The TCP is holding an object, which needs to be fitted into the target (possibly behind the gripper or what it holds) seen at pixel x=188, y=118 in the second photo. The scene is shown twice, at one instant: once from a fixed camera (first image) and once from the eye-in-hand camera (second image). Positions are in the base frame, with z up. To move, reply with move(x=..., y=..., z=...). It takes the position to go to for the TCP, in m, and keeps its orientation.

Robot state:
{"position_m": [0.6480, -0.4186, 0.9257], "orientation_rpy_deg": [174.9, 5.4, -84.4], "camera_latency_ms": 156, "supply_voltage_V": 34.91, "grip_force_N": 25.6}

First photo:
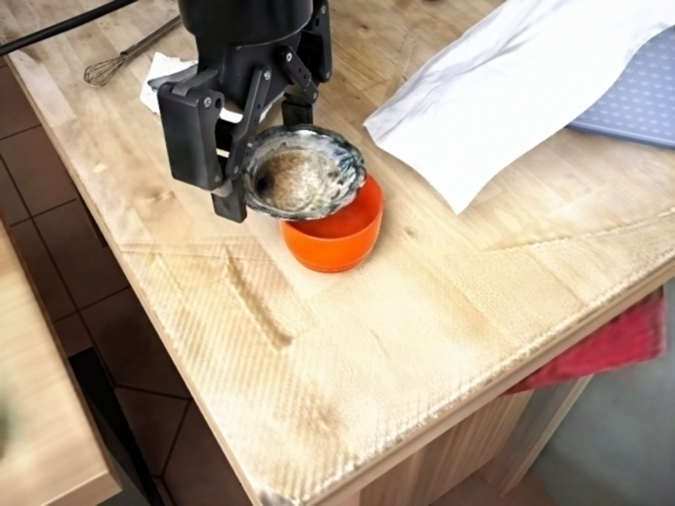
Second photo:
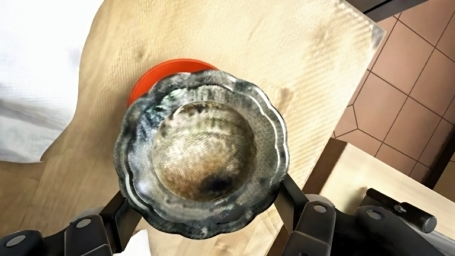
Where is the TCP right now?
[0.6480, -0.4186, 0.9257]
